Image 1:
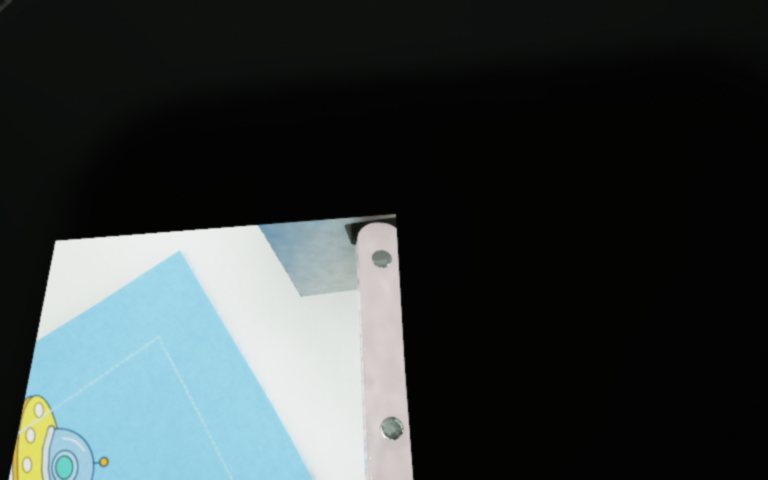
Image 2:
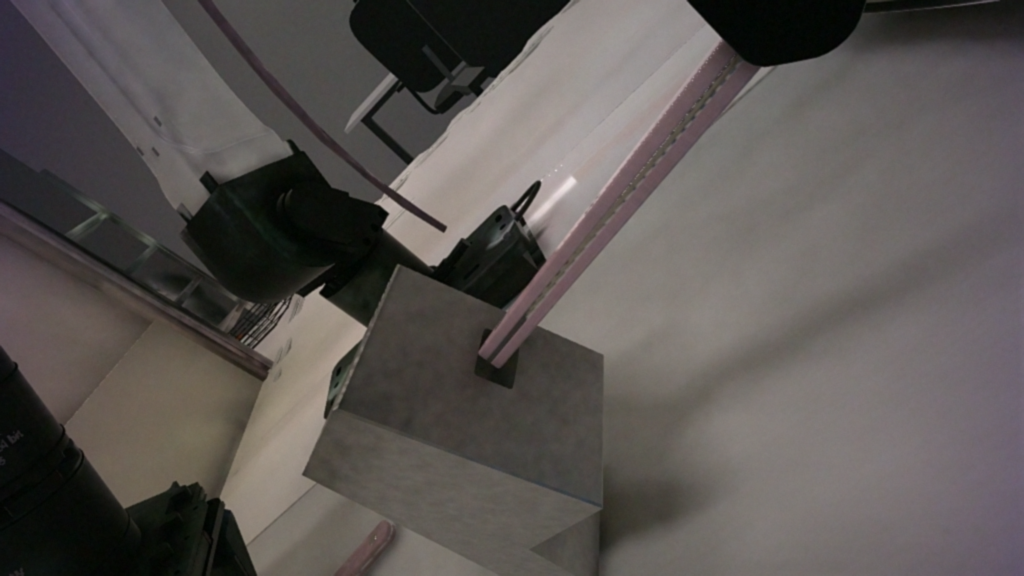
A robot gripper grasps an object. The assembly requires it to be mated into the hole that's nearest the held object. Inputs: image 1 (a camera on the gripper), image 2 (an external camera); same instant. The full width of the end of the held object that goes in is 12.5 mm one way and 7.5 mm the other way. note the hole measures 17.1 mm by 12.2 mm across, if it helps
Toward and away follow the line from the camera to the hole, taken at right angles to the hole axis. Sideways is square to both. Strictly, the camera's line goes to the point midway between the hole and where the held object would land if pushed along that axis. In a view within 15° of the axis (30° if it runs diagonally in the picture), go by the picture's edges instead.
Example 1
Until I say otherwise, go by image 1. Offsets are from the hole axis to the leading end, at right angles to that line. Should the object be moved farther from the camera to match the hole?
Yes
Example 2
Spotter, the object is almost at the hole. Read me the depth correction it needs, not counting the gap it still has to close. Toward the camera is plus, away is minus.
-2.0 mm
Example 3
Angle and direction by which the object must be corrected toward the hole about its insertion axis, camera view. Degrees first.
16.4° counterclockwise
